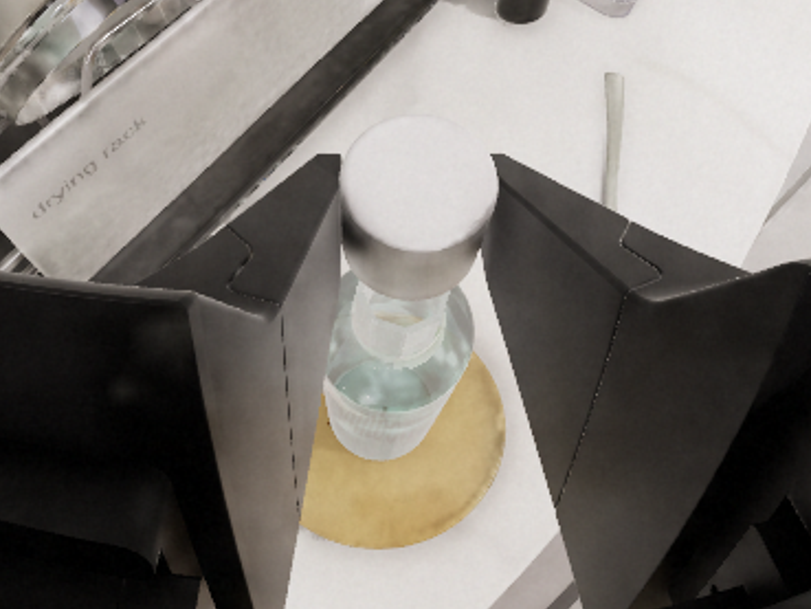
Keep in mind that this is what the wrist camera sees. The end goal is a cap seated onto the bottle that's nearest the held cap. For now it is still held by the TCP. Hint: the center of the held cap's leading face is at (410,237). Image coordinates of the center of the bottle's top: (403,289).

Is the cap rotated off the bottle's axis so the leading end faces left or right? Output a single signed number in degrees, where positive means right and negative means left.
+0.4

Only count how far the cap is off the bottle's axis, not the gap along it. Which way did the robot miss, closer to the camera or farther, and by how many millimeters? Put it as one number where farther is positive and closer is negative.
+3.0 mm

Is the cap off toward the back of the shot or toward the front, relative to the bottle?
Toward the back

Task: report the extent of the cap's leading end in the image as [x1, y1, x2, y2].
[341, 177, 478, 302]

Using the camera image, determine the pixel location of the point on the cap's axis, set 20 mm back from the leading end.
(419,180)

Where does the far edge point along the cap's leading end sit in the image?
(420,178)

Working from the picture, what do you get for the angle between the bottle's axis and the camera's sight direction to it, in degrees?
20.8 deg

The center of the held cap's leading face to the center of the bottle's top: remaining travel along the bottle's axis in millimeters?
17.1 mm

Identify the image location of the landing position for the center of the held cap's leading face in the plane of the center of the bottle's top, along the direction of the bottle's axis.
(404,274)

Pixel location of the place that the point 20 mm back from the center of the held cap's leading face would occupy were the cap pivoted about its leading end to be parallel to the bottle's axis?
(420,177)
